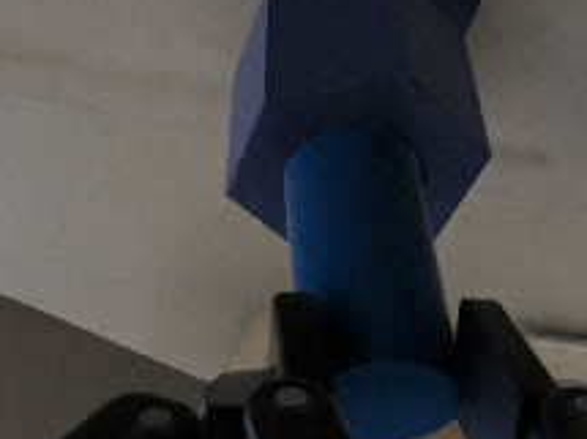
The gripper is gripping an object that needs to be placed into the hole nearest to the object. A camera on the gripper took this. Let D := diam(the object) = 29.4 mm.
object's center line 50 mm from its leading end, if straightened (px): [362, 360]
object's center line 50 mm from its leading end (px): [376, 364]
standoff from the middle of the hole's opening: 8.6 mm
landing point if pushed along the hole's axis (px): [348, 146]
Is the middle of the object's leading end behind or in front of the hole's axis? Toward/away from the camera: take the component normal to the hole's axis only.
in front
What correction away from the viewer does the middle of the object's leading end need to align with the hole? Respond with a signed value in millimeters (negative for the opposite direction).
10.3
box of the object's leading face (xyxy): [284, 123, 416, 216]
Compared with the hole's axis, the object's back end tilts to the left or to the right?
right
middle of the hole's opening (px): [354, 178]
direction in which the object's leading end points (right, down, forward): [-0.02, -0.73, 0.68]
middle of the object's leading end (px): [350, 172]
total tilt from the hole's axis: 4°
